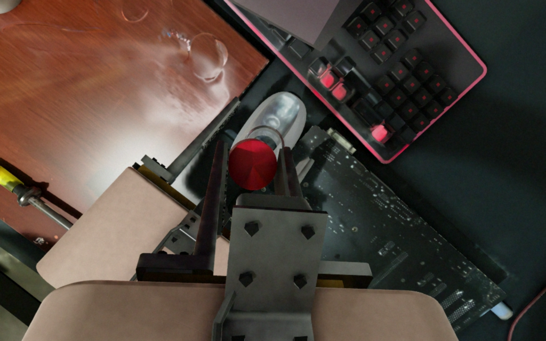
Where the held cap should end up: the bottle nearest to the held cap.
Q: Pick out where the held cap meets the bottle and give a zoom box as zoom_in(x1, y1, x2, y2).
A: zoom_in(200, 100, 320, 220)
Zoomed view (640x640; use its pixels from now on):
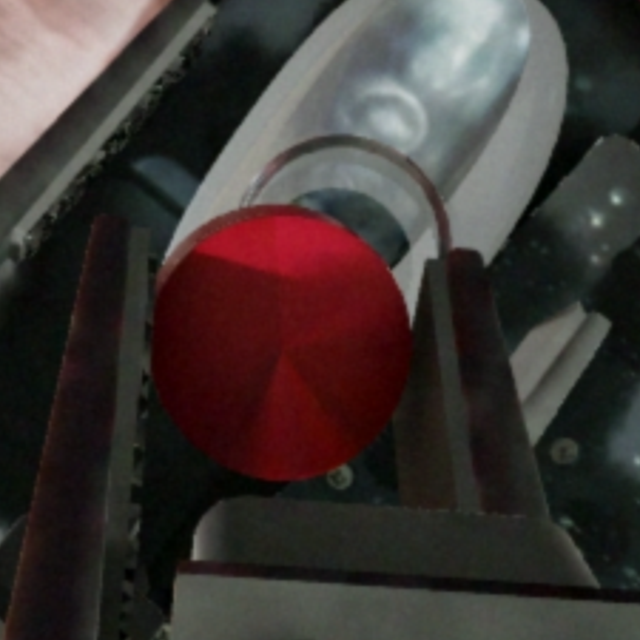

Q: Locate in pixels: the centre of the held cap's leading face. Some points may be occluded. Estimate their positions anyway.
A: (273, 330)

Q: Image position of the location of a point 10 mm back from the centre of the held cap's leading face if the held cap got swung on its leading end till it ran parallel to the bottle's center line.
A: (265, 347)

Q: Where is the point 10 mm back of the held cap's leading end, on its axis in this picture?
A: (278, 340)

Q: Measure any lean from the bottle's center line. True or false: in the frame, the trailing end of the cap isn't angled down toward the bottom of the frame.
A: True

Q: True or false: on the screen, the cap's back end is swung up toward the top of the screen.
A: True

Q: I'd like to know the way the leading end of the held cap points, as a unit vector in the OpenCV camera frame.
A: [-0.12, -0.14, 0.98]

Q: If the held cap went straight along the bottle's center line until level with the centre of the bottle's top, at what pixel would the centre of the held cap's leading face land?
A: (277, 322)

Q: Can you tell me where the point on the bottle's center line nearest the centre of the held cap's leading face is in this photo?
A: (332, 272)

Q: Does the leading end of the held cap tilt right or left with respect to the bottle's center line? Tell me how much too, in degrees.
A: left, 8°

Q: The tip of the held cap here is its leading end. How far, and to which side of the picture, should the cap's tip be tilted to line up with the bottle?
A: 8° to the right

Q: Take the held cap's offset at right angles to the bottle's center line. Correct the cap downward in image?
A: No

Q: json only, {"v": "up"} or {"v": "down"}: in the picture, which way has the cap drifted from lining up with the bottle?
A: {"v": "down"}
